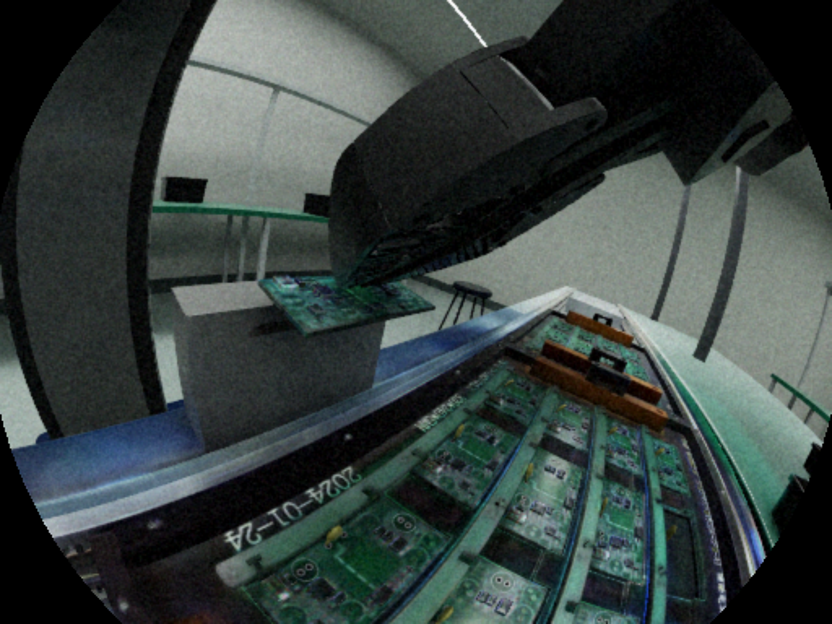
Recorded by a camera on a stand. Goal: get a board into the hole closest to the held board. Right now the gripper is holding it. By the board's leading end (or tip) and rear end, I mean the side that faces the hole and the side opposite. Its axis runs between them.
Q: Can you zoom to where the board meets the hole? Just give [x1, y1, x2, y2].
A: [200, 150, 450, 400]
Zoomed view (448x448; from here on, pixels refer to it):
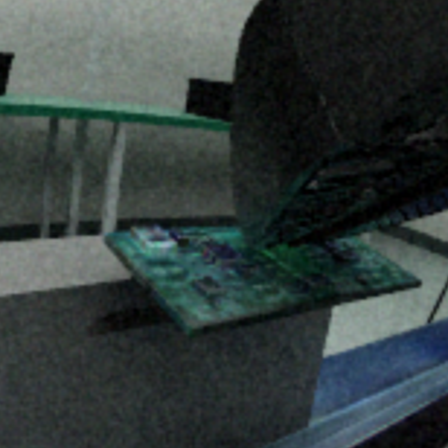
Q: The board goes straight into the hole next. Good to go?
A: Not yet. Tilt the board's rear end 9 degrees toward the top of the picture and 5 degrees nearer to the camera, pivoting on its leading end. Move the board 18.1 mm toward the bottom of the picture and 7.8 mm further from the camera. Then push it straight in.
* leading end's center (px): (237, 225)
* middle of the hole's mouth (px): (216, 304)
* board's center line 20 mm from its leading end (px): (294, 268)
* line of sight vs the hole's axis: 45 degrees
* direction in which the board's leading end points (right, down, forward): [-0.75, -0.51, 0.43]
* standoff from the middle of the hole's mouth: 1.9 mm
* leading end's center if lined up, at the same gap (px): (221, 307)
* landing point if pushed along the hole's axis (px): (232, 223)
